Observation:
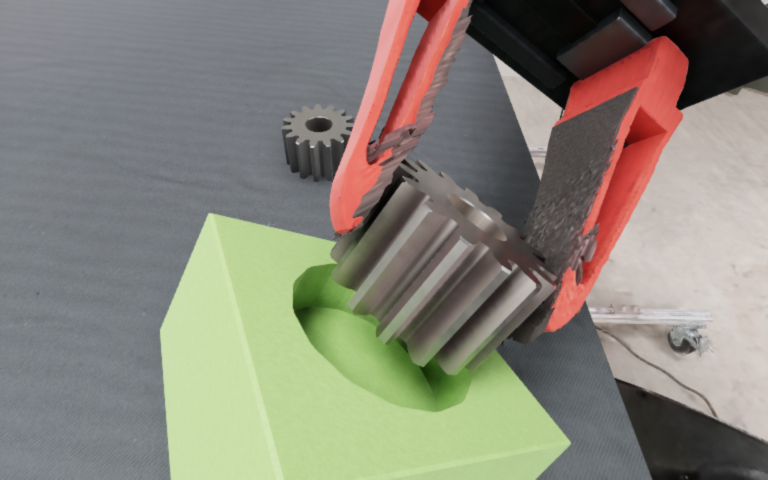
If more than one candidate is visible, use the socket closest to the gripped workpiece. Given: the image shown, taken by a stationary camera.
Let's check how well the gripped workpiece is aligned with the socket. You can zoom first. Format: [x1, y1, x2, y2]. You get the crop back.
[220, 120, 570, 470]
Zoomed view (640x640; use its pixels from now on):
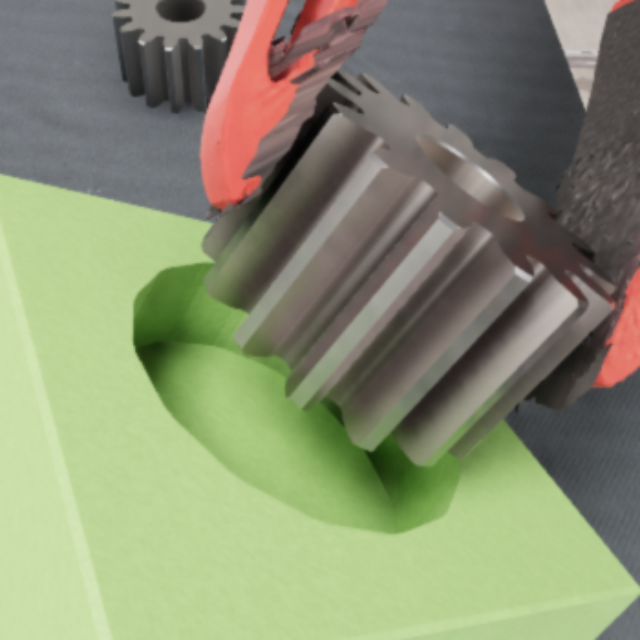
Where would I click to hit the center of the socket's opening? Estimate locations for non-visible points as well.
(302, 377)
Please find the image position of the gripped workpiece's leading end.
(342, 329)
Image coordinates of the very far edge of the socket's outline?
(345, 314)
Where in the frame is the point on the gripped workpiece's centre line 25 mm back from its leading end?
(466, 180)
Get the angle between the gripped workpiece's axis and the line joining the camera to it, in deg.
64°
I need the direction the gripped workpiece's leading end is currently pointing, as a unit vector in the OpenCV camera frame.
[-0.56, 0.74, 0.37]
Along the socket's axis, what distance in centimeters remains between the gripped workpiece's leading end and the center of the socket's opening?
0.77 cm
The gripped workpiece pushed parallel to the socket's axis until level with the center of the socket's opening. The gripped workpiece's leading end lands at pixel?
(312, 373)
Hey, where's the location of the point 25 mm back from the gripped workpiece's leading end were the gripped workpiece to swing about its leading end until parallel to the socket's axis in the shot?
(450, 168)
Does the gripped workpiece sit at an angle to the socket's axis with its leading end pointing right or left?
Left
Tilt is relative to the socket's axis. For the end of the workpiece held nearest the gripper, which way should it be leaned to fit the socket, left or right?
left
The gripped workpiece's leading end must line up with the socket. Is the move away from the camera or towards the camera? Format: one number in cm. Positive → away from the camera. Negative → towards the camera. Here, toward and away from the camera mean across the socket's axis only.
-0.23
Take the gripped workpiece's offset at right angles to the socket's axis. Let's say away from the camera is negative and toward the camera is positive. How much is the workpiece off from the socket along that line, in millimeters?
-2.3 mm
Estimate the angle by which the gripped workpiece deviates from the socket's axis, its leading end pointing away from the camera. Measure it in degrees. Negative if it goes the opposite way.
1
